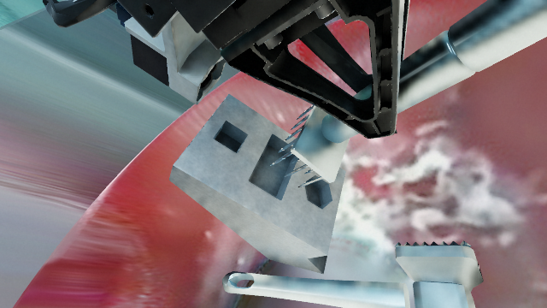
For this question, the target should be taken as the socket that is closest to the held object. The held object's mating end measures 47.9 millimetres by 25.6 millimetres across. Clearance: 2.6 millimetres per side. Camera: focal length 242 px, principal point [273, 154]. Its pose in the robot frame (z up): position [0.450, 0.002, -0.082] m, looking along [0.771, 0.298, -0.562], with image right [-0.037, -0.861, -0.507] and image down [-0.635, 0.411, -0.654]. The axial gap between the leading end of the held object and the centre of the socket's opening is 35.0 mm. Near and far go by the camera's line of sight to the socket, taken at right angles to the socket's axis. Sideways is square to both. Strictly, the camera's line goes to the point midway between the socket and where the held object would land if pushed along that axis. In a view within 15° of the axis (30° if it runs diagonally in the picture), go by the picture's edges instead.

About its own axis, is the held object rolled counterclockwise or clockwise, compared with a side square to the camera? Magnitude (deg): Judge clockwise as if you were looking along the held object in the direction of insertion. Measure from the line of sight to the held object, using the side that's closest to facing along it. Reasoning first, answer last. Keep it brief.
Across its leading end, its midline runs from [284, 140] to [310, 161]
Square to the camera, that would run from [288, 136] to [306, 166]
So it's rolled about 25° counterclockwise
So: counterclockwise, 25°
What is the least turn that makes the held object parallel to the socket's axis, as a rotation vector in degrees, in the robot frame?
[-4, 4, 4]
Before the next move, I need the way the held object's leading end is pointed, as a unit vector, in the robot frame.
[0.43, 0.79, -0.43]
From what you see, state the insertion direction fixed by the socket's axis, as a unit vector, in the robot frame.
[0.35, 0.79, -0.51]
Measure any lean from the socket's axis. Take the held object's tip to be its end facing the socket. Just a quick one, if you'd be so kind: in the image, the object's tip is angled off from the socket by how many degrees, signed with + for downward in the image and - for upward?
-6°
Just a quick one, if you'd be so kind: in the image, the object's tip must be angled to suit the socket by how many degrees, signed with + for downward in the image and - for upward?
+6°
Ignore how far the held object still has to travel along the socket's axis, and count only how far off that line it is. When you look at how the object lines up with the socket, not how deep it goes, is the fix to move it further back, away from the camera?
Yes
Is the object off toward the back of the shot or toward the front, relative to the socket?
Toward the front
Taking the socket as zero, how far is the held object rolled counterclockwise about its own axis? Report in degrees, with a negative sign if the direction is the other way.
-3
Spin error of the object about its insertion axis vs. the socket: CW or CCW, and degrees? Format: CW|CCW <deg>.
CW 3
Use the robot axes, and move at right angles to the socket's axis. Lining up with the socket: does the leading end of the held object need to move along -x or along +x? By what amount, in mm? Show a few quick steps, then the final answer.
Move down in the image ≈ -2.6 mm, along [-0.54, -0.27, -0.80]
Move farther from the camera ≈ 4.2 mm, along [0.77, -0.55, -0.33]
x: -2.6 × -0.54 + 4.2 × 0.77 = 4.6 mm
So: +x, 4.6 mm
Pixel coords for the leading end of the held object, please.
[297, 151]
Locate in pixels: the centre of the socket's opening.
[276, 165]
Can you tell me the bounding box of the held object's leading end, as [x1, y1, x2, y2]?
[269, 119, 320, 187]
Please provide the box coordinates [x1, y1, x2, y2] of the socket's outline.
[247, 133, 300, 201]
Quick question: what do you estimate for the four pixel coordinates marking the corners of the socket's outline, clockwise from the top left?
[272, 133], [300, 151], [281, 201], [247, 180]
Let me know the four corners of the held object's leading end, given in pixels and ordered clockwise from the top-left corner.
[296, 119], [320, 139], [298, 187], [269, 165]
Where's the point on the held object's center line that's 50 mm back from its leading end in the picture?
[349, 119]
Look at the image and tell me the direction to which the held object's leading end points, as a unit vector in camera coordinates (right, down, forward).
[-0.48, 0.33, 0.81]
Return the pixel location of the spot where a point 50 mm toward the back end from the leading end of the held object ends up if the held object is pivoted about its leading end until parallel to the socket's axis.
[344, 110]
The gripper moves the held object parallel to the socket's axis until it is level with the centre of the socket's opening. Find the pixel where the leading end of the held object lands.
[275, 170]
